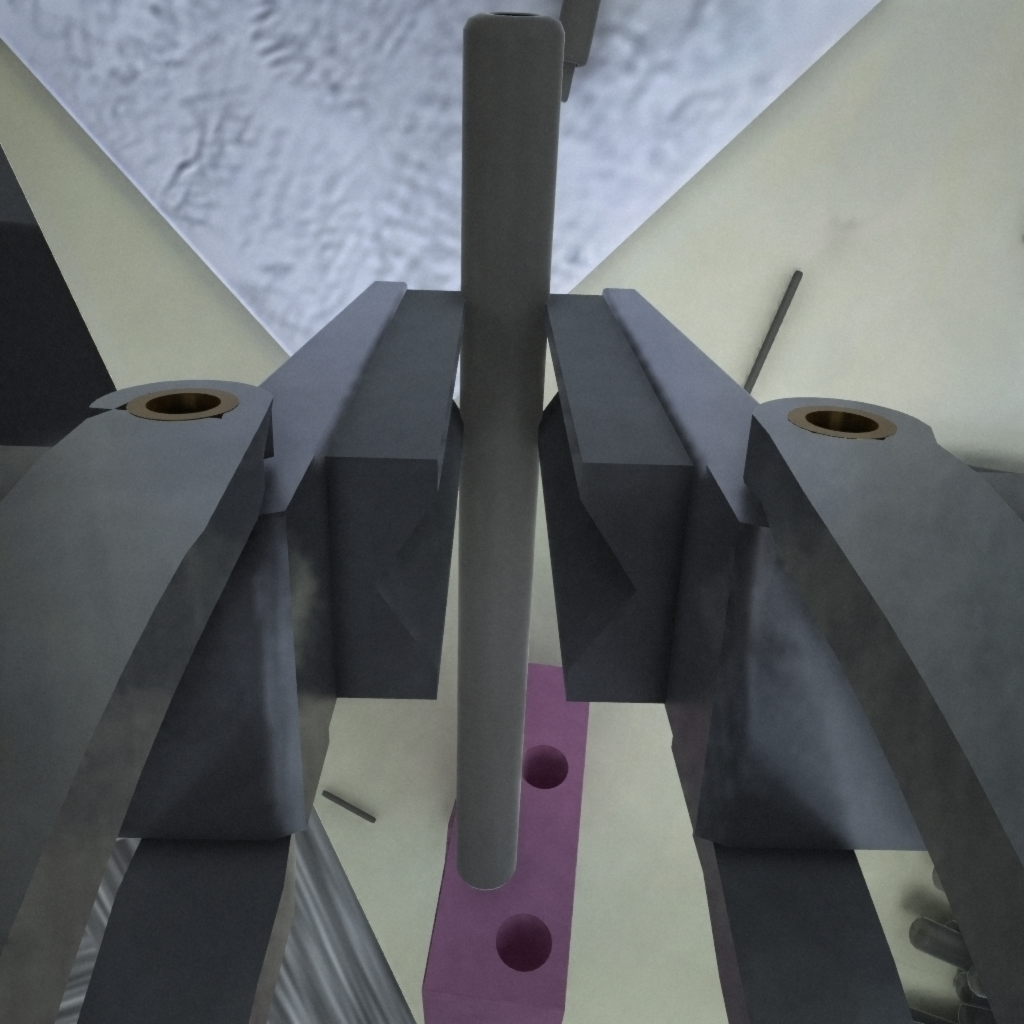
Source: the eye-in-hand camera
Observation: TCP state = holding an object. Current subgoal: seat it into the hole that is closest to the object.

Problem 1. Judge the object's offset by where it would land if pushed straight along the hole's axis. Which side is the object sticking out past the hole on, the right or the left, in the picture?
left
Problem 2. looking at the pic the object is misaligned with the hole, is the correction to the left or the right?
to the right
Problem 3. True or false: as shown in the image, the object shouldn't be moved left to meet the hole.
True
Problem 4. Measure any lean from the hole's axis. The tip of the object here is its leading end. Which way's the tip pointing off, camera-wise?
Toward the camera.
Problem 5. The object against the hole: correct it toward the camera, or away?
away
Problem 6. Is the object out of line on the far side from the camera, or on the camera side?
On the camera side, 4.9 mm.
